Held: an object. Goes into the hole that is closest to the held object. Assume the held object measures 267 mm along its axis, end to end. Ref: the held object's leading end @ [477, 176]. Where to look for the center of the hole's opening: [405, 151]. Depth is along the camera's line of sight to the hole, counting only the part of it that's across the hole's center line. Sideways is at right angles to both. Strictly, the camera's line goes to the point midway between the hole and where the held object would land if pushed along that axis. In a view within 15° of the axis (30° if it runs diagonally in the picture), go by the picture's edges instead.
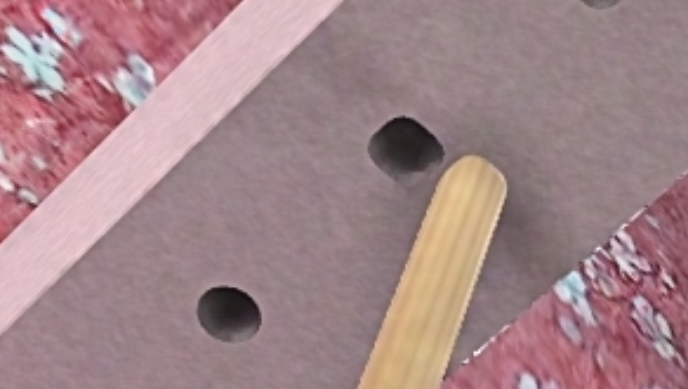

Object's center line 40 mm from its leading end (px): [407, 365]
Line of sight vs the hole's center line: 31°
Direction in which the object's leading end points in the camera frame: [0.16, -0.52, 0.84]
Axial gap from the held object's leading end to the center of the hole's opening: 4 mm
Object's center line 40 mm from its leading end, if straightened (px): [403, 368]
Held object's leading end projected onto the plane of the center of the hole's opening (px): [483, 159]

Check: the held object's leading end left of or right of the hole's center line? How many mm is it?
Right, 8 mm

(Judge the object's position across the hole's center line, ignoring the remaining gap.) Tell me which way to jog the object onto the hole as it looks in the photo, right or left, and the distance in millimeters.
Left, 8 millimeters

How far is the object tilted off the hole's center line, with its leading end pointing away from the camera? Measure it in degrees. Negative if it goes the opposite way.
1
